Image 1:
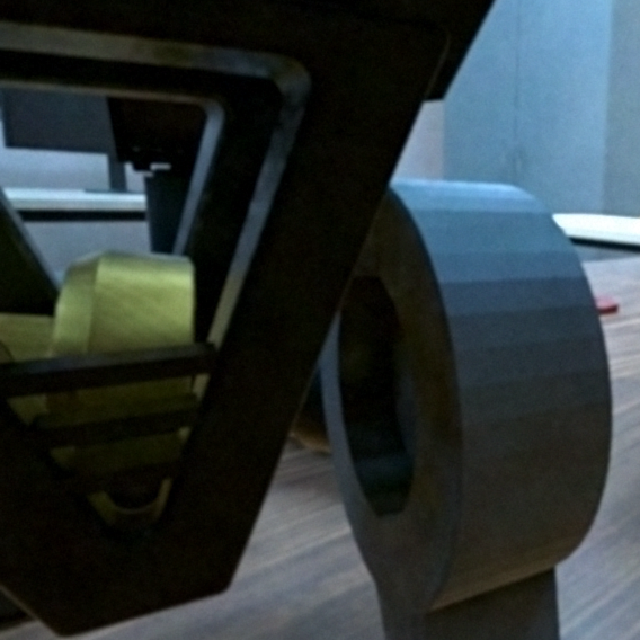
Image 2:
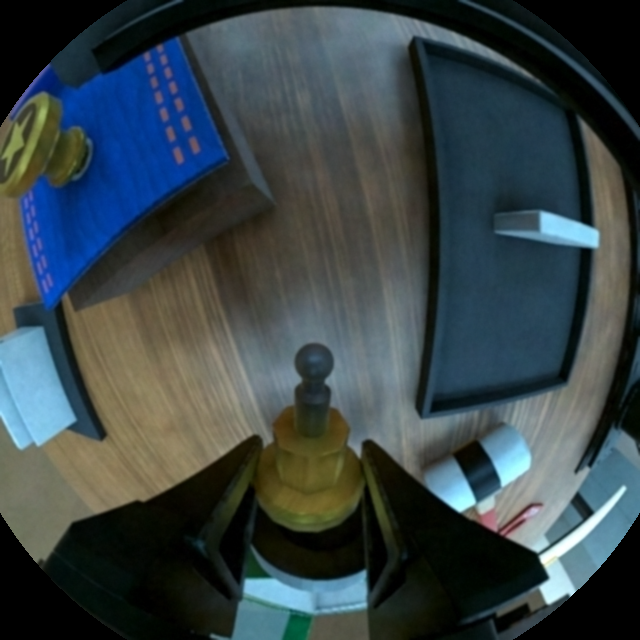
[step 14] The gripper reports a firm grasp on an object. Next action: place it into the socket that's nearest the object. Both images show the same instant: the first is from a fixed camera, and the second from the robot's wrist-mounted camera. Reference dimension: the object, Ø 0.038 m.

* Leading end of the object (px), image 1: (175, 406)
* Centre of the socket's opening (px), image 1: (370, 392)
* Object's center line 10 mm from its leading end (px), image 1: (76, 407)
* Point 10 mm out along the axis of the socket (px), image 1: (304, 402)
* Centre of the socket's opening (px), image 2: (321, 511)
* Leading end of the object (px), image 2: (308, 484)
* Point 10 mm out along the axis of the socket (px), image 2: (322, 500)
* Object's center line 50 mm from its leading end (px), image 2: (313, 381)
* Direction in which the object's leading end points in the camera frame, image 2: [-0.05, 0.90, 0.42]
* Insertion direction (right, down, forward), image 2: [-0.04, 0.96, 0.28]
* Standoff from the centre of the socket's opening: 2.68 cm
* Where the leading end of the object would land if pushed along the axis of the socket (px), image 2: (307, 518)
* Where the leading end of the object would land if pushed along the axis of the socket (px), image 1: (381, 379)
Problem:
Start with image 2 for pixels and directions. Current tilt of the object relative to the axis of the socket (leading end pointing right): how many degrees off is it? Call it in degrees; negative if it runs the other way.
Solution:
-0.9
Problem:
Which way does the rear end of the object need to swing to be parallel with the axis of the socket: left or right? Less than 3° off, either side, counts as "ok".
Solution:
ok
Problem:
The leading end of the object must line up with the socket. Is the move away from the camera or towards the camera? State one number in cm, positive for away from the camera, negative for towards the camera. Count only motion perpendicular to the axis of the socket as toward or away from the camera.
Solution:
0.41
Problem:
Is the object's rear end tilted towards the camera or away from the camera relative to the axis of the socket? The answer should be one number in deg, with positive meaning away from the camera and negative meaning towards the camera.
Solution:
-8.5
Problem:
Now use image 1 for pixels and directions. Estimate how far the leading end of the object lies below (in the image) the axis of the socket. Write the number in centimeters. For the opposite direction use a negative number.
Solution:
-0.18
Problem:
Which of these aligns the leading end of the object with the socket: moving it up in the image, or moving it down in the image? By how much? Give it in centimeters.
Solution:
Down, 0.18 cm
